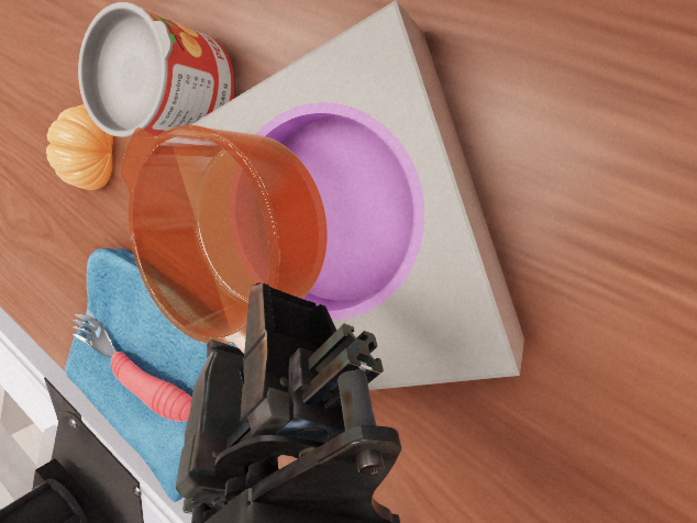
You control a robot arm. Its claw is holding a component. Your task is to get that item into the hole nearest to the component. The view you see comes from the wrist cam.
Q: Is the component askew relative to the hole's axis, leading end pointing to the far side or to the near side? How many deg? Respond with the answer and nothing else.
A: 7.6° to the near side
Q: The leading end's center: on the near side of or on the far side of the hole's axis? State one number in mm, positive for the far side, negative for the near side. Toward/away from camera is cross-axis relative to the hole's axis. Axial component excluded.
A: 28
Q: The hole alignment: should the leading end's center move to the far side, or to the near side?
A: near side
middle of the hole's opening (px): x=314, y=215
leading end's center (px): x=255, y=225
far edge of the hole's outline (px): x=237, y=229
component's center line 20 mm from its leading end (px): x=223, y=232
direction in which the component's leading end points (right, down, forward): [0.62, -0.18, 0.77]
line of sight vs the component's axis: 43.0°
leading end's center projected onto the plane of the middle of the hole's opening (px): x=262, y=224
